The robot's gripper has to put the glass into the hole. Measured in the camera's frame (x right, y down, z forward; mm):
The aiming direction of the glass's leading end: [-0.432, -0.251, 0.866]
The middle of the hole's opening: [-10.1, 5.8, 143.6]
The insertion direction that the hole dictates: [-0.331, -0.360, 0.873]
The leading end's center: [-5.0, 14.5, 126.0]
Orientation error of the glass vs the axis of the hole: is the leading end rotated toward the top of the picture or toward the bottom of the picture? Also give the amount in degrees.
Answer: Down, 6 deg
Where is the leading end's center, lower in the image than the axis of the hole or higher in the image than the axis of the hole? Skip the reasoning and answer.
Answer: Lower
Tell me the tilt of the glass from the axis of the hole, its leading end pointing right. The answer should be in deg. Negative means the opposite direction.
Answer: -6
